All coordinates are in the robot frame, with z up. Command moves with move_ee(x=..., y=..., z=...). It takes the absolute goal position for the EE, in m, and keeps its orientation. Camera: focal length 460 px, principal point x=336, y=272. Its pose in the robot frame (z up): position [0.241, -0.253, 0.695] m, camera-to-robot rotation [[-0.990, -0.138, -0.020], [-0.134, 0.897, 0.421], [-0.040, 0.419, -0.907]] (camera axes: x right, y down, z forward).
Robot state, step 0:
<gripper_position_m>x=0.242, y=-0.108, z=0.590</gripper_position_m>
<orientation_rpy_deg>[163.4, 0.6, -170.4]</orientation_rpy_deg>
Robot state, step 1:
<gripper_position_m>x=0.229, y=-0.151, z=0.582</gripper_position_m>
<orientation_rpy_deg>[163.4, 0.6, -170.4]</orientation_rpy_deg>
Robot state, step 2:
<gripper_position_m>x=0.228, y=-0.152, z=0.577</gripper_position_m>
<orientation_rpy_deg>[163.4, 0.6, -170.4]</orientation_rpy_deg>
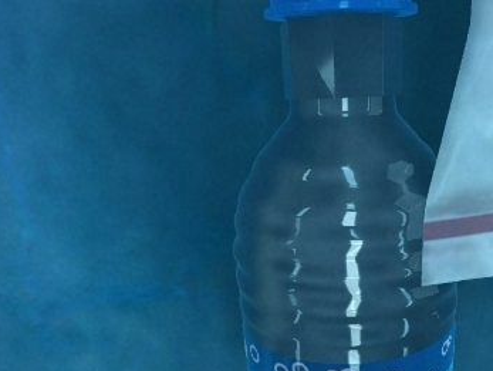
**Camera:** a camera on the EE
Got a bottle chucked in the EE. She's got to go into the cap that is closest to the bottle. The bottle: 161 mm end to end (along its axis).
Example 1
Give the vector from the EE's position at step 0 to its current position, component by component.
x=-0.014, y=-0.044, z=-0.013
